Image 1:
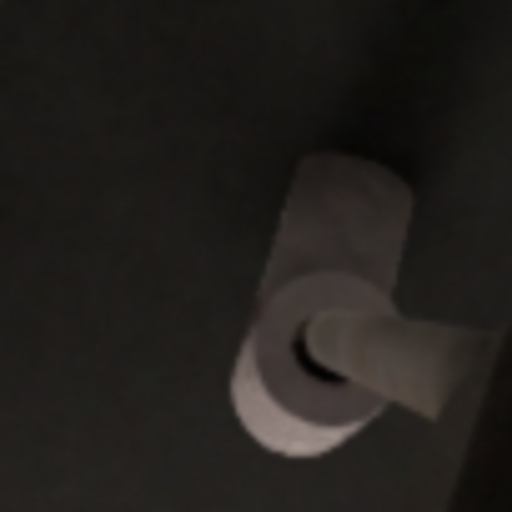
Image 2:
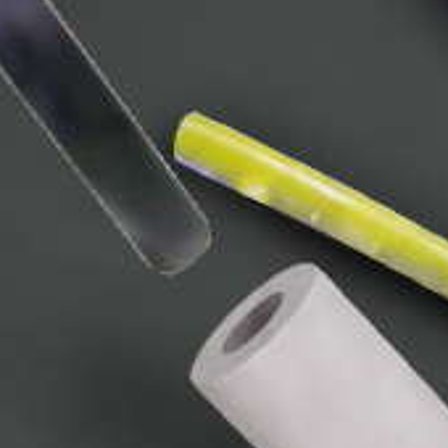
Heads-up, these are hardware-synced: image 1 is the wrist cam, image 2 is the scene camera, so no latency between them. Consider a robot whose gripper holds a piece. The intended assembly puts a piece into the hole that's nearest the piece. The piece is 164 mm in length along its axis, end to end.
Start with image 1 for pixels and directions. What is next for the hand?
Swing the piece's tail end 10° up in the image, pivoting on its leading end. Then guide it straight in.
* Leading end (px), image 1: (337, 339)
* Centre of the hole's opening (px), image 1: (331, 348)
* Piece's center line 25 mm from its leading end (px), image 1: (368, 348)
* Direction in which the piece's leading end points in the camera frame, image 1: [-0.11, 0.09, 0.99]
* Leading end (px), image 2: (187, 256)
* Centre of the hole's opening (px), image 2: (252, 323)
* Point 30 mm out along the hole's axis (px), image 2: (55, 117)
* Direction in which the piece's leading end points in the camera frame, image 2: [0.56, 0.71, 0.43]
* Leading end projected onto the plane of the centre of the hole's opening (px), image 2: (253, 324)
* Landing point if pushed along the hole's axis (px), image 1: (327, 352)
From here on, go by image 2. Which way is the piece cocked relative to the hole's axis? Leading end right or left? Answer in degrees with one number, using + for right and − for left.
-7
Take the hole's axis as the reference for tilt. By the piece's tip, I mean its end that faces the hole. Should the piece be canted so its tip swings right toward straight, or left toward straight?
Right
